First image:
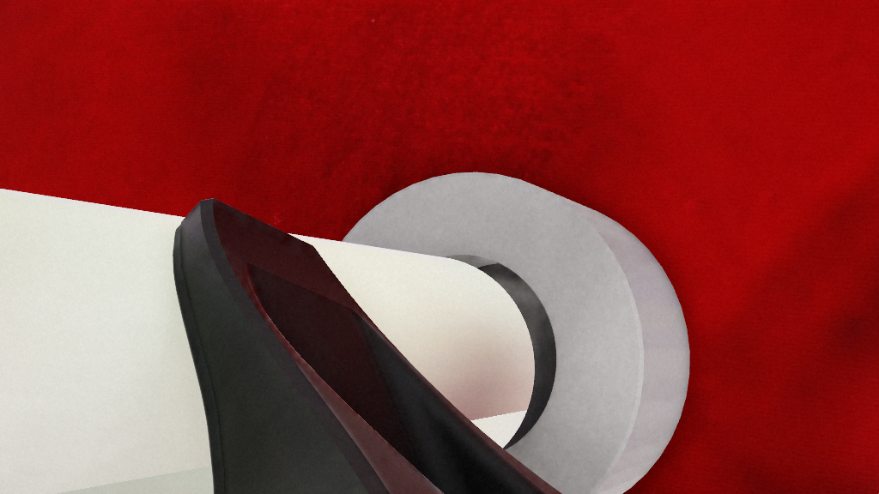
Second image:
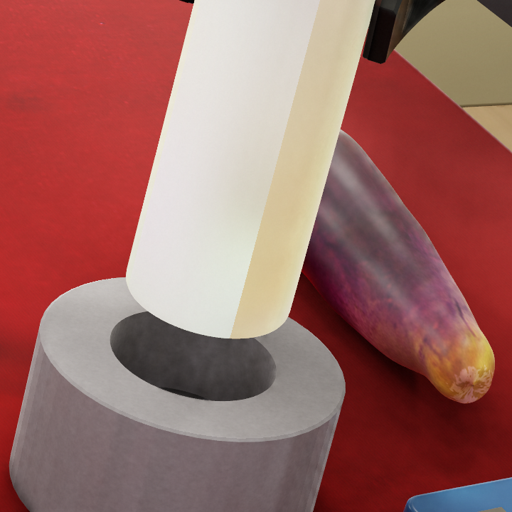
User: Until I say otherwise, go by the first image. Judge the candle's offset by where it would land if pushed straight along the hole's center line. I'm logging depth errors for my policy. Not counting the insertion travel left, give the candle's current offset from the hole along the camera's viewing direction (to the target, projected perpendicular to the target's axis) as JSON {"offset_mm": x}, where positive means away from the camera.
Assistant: {"offset_mm": -2.4}
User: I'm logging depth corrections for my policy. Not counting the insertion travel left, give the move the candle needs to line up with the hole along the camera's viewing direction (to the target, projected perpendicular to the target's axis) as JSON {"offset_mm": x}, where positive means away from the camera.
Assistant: {"offset_mm": 2.4}
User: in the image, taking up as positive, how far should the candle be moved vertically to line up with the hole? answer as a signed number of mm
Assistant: +1.9 mm
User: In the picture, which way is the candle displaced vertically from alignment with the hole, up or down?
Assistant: Down
